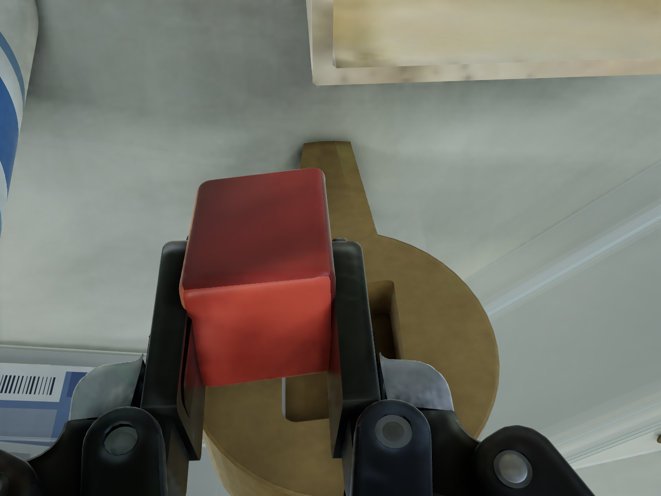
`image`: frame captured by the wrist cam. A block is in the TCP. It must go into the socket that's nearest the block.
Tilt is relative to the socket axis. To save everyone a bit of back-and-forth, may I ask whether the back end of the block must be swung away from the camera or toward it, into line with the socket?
Toward

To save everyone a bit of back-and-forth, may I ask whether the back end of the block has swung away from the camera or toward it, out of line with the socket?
Away

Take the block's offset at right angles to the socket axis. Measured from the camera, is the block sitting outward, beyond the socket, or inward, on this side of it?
Inward

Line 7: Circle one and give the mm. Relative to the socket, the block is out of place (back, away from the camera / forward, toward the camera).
Forward, toward the camera, 14 mm

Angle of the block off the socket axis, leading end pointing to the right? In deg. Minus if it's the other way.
1

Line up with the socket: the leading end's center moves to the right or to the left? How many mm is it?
Right, 17 mm

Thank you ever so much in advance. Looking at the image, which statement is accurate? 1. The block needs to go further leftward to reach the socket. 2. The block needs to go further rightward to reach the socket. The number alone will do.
2

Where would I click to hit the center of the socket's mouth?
(342, 345)

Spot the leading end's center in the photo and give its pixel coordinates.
(270, 321)

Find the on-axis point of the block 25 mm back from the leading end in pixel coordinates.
(259, 231)

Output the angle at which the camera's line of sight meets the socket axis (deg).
32°

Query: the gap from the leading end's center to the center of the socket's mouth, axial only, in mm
34 mm

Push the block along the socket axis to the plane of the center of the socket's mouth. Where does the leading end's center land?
(279, 395)

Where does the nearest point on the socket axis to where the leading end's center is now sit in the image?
(343, 268)

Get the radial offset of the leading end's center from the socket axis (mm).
22 mm
